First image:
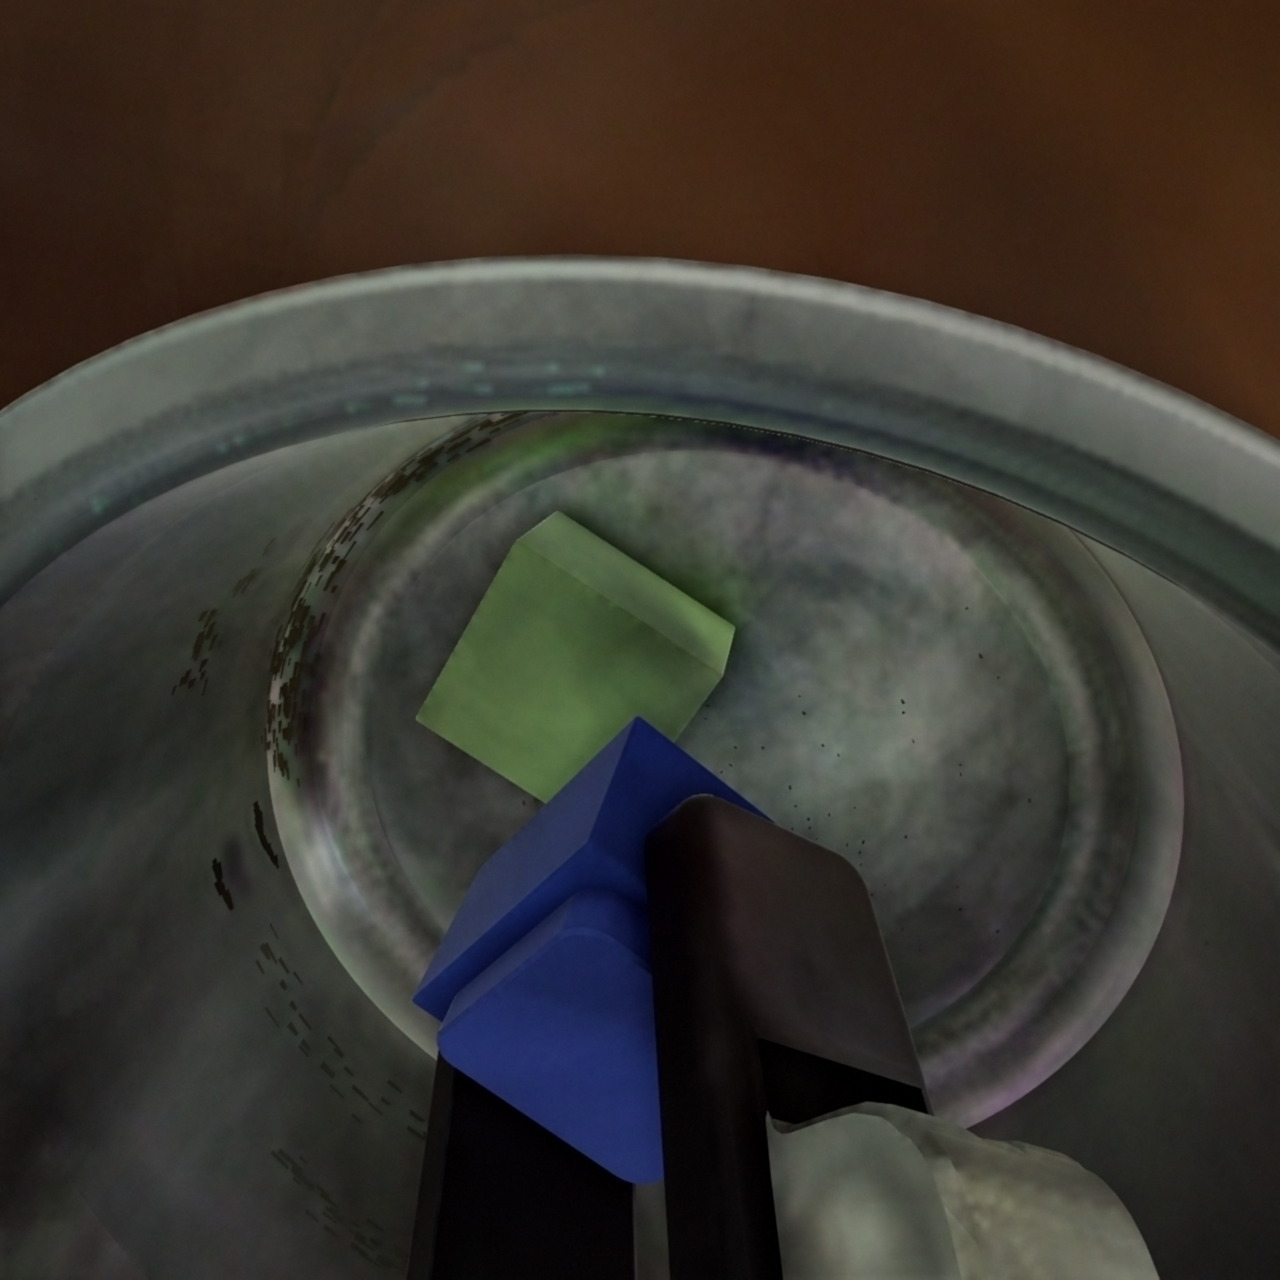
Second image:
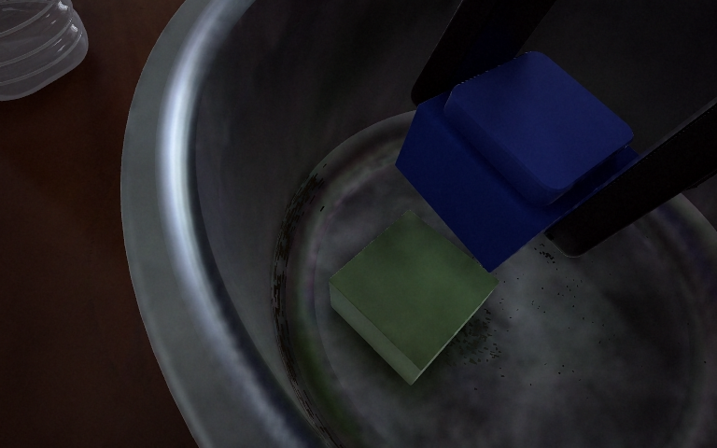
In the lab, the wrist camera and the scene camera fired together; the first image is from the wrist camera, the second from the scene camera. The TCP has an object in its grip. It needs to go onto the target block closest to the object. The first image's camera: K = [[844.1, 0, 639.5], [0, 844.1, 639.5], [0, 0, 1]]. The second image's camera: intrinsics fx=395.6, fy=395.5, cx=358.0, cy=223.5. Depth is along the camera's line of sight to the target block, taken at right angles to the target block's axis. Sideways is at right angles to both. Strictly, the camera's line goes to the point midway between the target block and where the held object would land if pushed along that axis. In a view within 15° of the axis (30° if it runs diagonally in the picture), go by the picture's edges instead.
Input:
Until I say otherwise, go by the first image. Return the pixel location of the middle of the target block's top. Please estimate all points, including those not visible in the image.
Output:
(560, 699)
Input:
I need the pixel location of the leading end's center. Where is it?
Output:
(662, 879)
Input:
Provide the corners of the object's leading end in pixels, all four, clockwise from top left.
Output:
(479, 867), (638, 712), (868, 893), (682, 1013)
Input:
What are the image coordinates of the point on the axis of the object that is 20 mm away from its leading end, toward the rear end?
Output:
(621, 1035)
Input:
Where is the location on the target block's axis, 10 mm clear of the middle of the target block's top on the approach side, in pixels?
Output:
(539, 733)
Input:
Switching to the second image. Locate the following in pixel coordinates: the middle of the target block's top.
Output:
(414, 280)
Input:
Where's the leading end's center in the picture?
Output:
(487, 185)
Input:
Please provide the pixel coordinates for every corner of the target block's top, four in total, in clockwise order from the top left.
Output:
(326, 278), (409, 208), (501, 281), (421, 371)
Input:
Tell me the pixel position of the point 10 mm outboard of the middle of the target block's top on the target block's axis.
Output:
(421, 262)
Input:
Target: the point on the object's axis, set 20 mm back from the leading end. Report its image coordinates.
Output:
(533, 126)
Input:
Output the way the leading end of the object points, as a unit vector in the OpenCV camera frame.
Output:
[-0.15, 0.47, 0.87]
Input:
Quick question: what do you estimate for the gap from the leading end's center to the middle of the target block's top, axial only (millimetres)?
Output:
21.4 mm
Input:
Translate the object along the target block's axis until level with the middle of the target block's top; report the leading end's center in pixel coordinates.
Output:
(463, 233)
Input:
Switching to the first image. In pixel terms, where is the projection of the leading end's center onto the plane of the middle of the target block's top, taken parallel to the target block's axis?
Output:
(687, 782)
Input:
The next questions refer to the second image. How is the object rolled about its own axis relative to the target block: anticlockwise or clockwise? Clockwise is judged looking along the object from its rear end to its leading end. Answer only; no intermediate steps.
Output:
Clockwise
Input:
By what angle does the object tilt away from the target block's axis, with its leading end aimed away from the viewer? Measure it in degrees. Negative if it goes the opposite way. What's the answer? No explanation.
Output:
0
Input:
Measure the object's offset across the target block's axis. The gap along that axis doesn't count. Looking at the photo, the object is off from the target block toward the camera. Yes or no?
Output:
No
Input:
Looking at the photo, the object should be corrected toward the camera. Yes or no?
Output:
Yes
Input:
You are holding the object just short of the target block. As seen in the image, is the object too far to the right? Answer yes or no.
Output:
Yes
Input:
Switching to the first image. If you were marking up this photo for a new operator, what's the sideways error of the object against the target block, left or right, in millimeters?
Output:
Right, 20.2 mm
